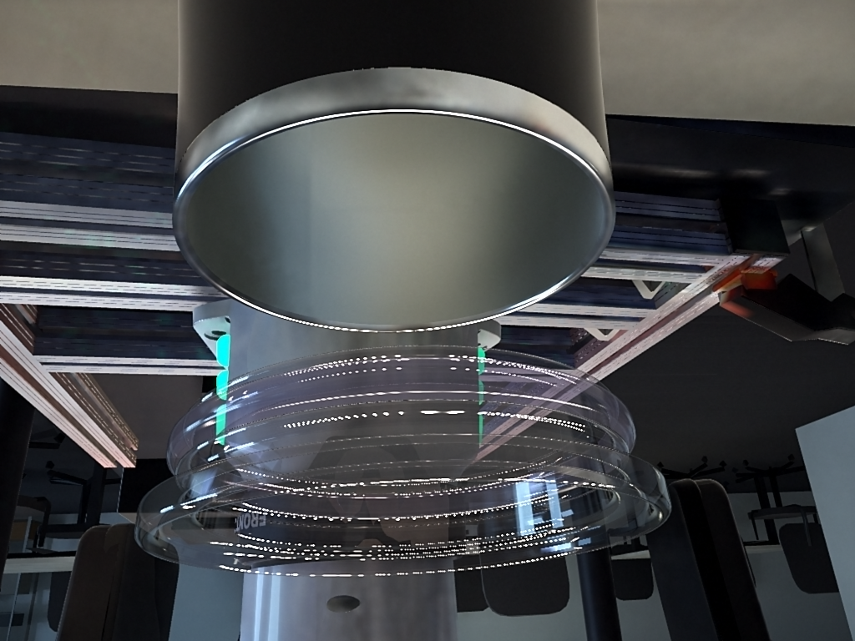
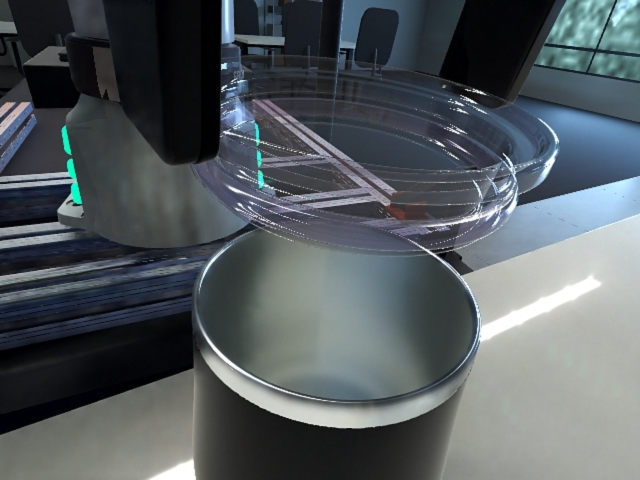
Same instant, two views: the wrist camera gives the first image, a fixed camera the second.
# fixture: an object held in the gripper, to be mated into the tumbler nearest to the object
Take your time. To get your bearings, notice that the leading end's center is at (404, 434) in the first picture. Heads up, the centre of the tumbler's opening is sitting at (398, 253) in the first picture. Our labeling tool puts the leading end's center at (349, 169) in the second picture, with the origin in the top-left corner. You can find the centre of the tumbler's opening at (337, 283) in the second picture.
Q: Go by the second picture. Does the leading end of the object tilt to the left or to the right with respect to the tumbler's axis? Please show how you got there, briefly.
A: Leading end at (349, 169)
10 mm back along its center line: (357, 127)
If it were straight, that would be at (355, 126)
The difference has a component of 2.2 px to the right
At about 4.48 px/mm, that's 2.2 / 4.48 = 0.5 mm
Its rear end leans asin(0.5 / 10) = 3° that way, so its leading end points to the left
Answer: left
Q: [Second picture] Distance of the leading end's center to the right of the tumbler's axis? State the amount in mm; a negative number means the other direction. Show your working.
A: Leading end at (349, 169), tumbler at (337, 283)
Gap along the axis ≈ 33.8 mm
Pushed straight in, it lands at (335, 282)
Its miss has a component of 1.6 px to the left
Scale that way ≈ 3.54 px/mm
Offset = 1.6 / 3.54 = 0.5 mm
Answer: -0.5
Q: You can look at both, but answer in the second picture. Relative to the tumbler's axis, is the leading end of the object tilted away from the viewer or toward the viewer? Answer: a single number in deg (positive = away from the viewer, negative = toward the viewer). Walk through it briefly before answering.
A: If it were straight, the object would be seen about 70° from end-on
It's seen about 66° from end-on
Its rear end leans 70 - 66 = 4° toward the viewer, so its leading end points away from the viewer
Answer: +4
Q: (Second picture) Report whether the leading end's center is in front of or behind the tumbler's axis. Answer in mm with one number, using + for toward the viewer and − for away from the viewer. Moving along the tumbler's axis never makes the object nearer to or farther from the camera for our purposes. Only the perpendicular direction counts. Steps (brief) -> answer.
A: The second picture: leading end at (349, 169), tumbler at (337, 283)
The first picture: leading end at (404, 434), tumbler at (398, 253)
Let g be the gap along the axis, d the offset away from the second picture's camera, and s the offset to the right in the second picture
s ≈ -0.5 mm
In the second picture it looks 27.3 mm out along the axis: 0.8 g + 0.6 d = 27.3
In the first picture it looks 0.0 mm across the axis (right is positive): -0.67 d - 0.75 s = 0.0
Solving: g = 33.7 mm, d = 0.6 mm
Answer: -0.6
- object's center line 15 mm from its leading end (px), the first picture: (407, 527)
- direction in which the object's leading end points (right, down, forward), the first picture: [-0.05, -0.88, 0.47]
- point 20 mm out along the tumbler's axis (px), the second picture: (345, 221)
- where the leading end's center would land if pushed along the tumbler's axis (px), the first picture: (398, 254)
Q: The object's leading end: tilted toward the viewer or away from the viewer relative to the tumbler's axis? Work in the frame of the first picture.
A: away
